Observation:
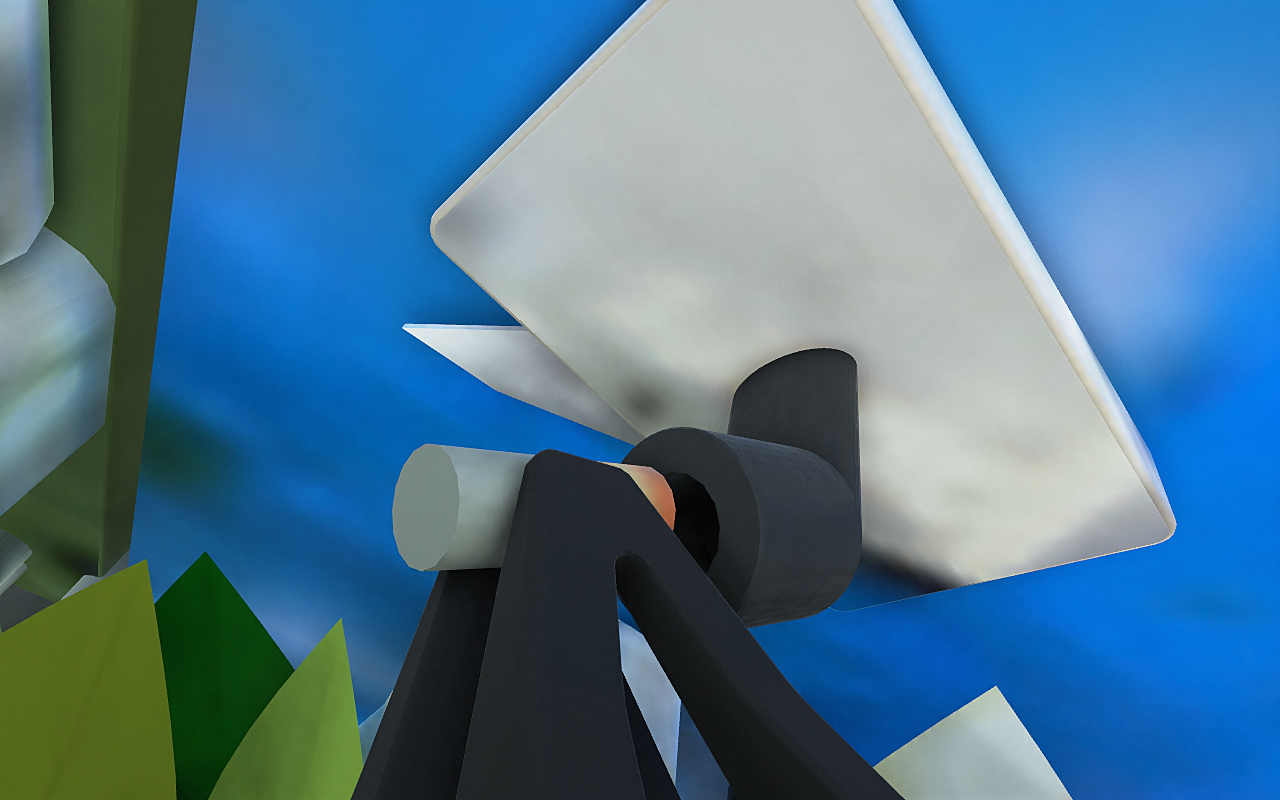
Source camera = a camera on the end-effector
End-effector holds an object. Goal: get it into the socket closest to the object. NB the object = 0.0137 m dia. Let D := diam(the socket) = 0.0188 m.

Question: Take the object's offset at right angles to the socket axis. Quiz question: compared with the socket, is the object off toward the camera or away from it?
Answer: Toward it
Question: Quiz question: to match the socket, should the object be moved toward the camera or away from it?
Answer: Away from it
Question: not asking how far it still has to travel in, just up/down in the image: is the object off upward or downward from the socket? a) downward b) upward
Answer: b
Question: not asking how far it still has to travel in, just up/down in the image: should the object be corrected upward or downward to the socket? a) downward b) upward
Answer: a
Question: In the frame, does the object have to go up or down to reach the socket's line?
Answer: It has to go down in the frame.
